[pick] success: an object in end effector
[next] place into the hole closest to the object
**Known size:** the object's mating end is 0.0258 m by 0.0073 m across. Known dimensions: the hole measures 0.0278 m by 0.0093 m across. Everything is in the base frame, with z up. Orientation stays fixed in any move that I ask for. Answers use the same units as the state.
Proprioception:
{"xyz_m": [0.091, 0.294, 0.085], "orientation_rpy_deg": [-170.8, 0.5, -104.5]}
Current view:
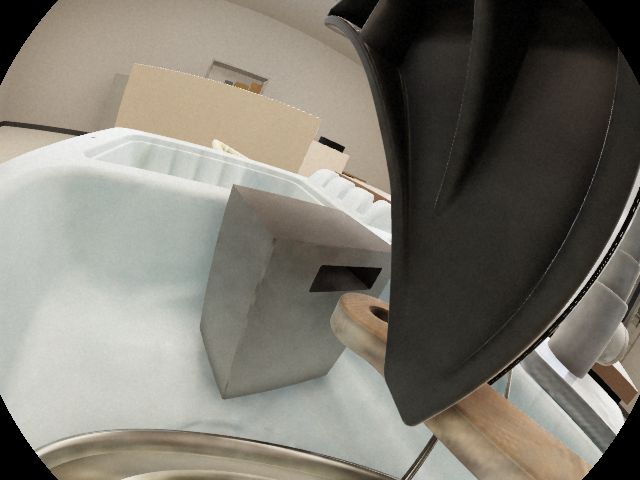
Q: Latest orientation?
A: [-170.8, 0.5, -104.5]
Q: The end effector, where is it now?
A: [0.091, 0.294, 0.085]
